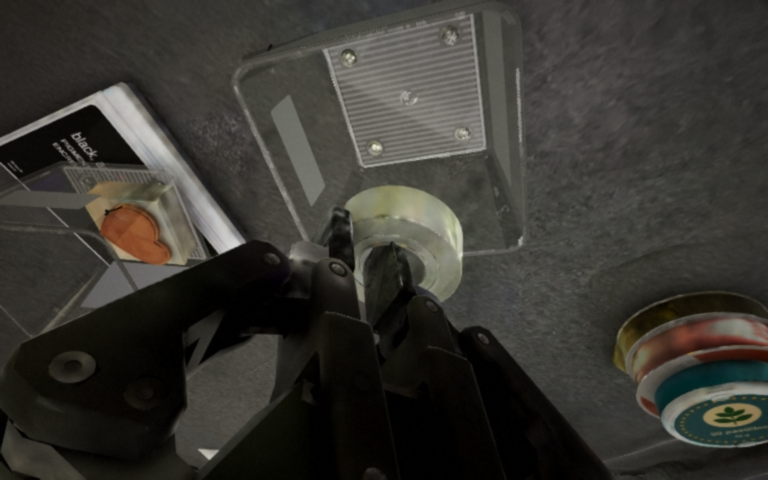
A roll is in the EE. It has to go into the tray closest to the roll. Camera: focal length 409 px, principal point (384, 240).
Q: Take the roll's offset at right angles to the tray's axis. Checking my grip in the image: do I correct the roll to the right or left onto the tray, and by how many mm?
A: Left, 8 mm
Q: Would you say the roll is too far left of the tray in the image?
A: No
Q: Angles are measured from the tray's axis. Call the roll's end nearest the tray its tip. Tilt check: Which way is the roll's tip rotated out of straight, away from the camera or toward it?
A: The tip is rotated 3.1° toward the camera.
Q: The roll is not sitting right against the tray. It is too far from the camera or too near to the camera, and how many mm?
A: Too far from the camera, by 27 mm.
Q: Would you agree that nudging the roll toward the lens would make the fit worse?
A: No
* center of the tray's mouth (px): (392, 168)
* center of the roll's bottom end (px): (398, 235)
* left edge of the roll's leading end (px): (336, 222)
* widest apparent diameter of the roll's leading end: 127 px
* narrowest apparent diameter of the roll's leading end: 92 px
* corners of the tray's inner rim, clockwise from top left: (231, 71), (512, 4), (523, 247), (322, 265)
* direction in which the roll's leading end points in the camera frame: [0.16, -0.68, 0.71]
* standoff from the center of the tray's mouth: 8 mm
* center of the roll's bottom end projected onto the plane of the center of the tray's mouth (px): (400, 224)
